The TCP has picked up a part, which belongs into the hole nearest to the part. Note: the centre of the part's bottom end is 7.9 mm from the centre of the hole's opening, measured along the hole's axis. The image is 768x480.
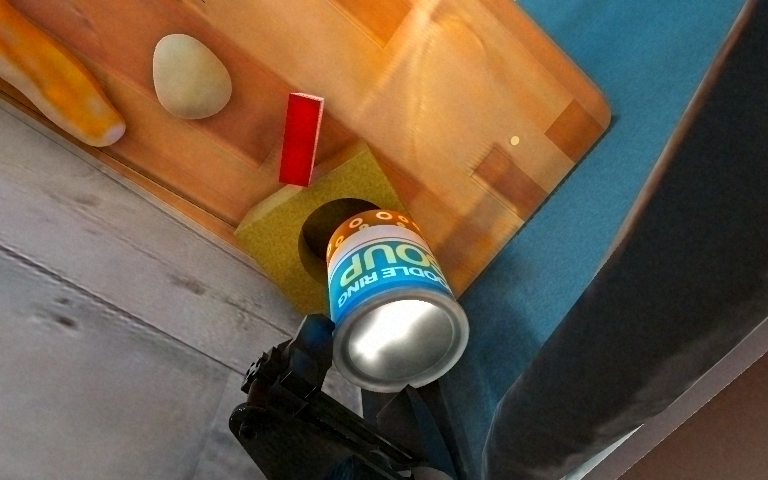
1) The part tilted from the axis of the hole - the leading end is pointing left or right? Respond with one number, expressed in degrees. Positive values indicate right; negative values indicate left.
-0.9
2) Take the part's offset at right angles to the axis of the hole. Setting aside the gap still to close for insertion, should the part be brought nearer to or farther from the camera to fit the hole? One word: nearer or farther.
nearer
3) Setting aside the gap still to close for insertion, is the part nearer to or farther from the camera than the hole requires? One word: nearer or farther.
farther
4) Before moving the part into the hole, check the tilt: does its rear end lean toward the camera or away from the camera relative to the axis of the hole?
away
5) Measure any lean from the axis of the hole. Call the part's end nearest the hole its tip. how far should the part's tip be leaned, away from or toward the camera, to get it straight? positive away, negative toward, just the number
+8.9°
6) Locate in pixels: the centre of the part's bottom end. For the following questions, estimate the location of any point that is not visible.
(376, 254)
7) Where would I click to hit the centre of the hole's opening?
(349, 246)
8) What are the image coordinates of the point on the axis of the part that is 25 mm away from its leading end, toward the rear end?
(382, 276)
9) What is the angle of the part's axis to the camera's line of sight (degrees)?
33.0°
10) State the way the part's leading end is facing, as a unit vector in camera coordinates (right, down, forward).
[-0.16, -0.49, 0.85]
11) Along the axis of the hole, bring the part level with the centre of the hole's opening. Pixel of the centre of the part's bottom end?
(375, 249)
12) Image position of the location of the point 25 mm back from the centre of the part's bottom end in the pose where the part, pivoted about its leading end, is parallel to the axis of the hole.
(381, 271)
